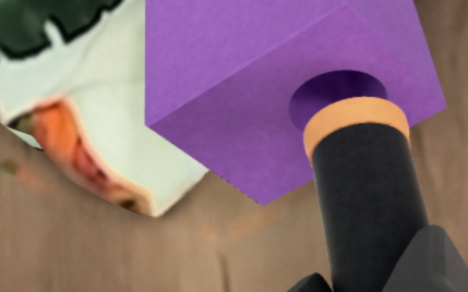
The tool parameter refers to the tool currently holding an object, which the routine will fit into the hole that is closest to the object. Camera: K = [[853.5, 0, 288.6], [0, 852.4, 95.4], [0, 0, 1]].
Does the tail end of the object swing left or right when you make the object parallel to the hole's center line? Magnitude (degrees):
0°
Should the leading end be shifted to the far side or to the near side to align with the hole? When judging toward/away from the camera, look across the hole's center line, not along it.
far side
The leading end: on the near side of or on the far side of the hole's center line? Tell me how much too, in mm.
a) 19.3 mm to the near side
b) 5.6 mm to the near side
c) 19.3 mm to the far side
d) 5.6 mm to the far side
b
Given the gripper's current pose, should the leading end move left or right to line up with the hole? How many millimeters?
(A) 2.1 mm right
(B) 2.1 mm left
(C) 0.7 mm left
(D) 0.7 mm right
B
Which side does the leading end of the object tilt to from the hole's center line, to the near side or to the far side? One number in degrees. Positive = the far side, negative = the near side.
-1
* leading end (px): (354, 130)
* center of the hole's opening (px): (338, 105)
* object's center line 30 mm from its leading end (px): (386, 274)
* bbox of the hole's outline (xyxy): [288, 70, 387, 138]
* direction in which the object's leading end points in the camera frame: [-0.12, -0.73, 0.67]
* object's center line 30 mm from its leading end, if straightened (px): (385, 273)
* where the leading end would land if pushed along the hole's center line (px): (344, 84)
